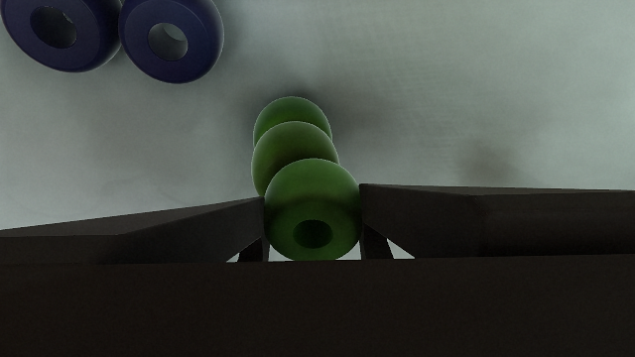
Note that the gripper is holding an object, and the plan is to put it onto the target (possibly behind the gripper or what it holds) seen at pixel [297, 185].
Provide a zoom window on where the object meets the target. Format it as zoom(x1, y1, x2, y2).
zoom(220, 90, 410, 280)
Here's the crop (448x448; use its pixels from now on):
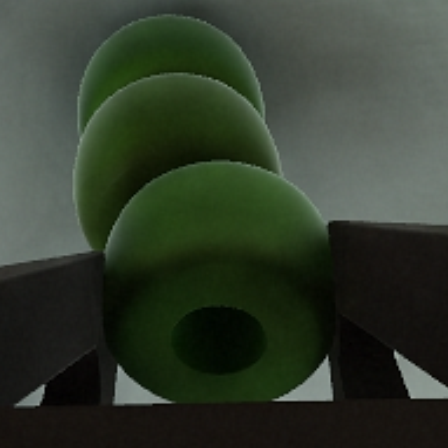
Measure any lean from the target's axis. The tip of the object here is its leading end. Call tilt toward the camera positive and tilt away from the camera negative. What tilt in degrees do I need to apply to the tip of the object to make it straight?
+1.8°
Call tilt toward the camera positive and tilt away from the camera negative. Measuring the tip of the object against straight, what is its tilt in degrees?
-1.8°
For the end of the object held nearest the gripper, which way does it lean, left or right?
left
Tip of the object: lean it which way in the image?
Left
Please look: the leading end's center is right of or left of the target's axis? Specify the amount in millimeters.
right, 4.7 mm
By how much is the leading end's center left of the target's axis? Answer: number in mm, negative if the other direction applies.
-4.7
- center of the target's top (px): [182, 224]
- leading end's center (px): [221, 238]
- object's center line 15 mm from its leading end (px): [219, 320]
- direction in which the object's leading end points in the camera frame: [0.01, -0.60, 0.80]
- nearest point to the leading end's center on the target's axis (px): [184, 241]
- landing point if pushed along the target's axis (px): [218, 221]
